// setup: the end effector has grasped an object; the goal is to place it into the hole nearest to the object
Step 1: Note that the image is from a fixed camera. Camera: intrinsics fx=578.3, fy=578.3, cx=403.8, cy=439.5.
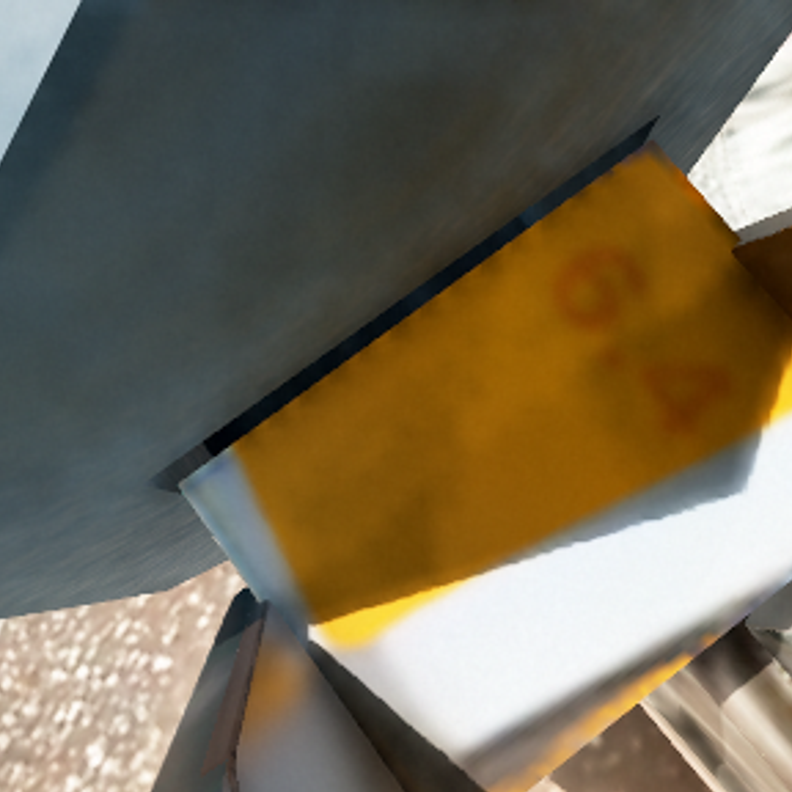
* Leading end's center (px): (421, 349)
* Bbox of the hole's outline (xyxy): [141, 113, 660, 510]
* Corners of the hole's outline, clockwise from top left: (141, 484), (660, 113), (569, 275), (249, 510)
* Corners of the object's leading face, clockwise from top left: (176, 485), (654, 137), (573, 265), (261, 495)
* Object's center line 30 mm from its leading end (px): (604, 585)
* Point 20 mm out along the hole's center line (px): (532, 496)
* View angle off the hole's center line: 75 degrees
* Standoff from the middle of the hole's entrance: 1.0 mm
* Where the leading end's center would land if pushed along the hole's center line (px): (415, 342)
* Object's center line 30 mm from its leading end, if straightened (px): (610, 585)

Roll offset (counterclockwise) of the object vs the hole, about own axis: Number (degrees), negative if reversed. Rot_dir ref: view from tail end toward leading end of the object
2

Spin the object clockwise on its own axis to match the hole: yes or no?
Yes

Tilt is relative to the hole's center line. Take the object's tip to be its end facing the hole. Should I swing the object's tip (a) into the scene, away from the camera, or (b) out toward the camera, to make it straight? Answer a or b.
a

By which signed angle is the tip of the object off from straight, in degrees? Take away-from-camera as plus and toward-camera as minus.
-2°

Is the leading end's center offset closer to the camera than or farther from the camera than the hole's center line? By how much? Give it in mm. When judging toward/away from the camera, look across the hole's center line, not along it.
Closer, 2.6 mm

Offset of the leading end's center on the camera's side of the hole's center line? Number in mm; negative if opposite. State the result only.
2.6

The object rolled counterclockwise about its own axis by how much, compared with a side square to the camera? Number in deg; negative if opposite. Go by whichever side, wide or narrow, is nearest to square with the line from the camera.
-10

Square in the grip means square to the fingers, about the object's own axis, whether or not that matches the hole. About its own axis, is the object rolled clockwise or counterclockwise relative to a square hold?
Counterclockwise
